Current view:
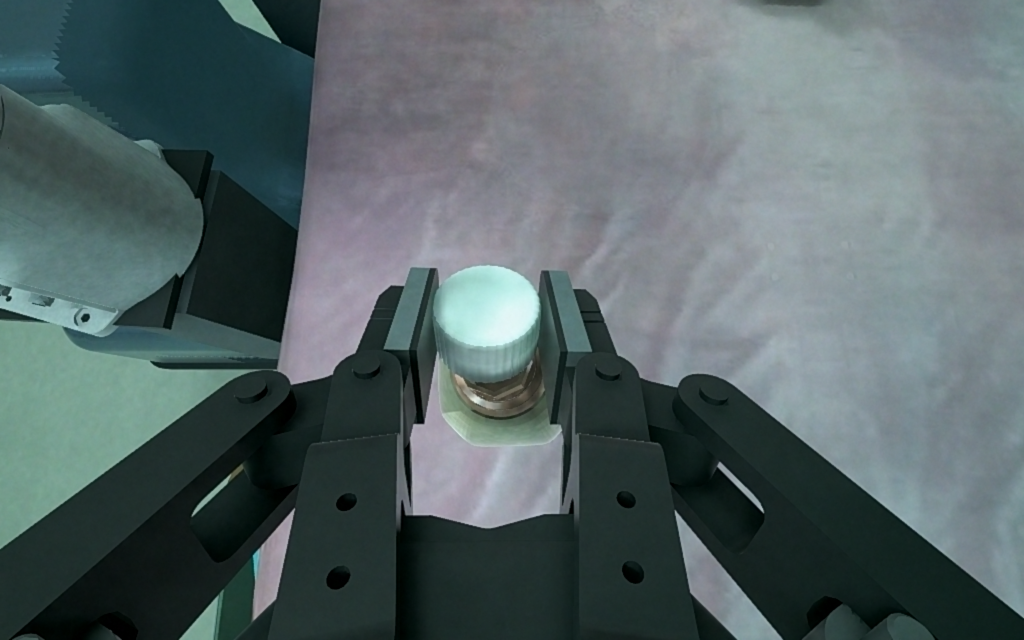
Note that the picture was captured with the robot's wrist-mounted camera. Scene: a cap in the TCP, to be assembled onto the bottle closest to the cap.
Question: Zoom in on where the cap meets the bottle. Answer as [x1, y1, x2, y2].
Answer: [390, 260, 550, 420]
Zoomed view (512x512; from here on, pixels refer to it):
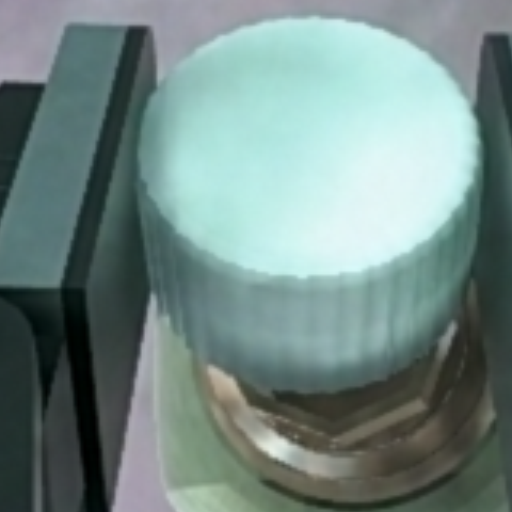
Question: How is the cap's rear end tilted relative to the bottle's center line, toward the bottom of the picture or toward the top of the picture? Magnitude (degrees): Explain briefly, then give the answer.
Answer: Lower end at [311, 253]
10 mm back along its center line: [310, 183]
If it were straight, that would be at [296, 231]
The difference has a component of 49.9 px toward the top of the picture
At about 11.84 px/mm, that's 49.9 / 11.84 = 4.2 mm
Its rear end leans asin(4.2 / 10) = 25° that way, so its lower end points toward the bottom of the picture
Answer: 25° up
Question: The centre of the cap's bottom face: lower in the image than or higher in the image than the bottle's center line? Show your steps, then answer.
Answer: Lower end at [311, 253], bottle at [330, 315]
Gap along the axis ≈ 14.2 mm
Pushed straight on, it lands at [330, 280]
Its miss has a component of 34.2 px toward the top of the picture
Scale that way ≈ 10.1 px/mm
Offset = 34.2 / 10.1 = 3.4 mm
Answer: higher
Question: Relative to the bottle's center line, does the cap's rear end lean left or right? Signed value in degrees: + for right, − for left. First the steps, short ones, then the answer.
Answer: Lower end at [311, 253]
10 mm back along its center line: [310, 183]
If it were straight, that would be at [296, 231]
The difference has a component of 11.7 px right
At about 12.05 px/mm, that's 11.7 / 12.05 = 1.0 mm
Its rear end leans asin(1.0 / 10) = 6° that way, so its lower end points left
Answer: 6
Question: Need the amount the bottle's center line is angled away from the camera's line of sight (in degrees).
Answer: 11
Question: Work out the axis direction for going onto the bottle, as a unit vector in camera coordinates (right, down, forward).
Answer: [0.07, 0.23, 0.97]
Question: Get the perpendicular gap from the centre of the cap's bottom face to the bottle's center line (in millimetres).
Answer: 3.4
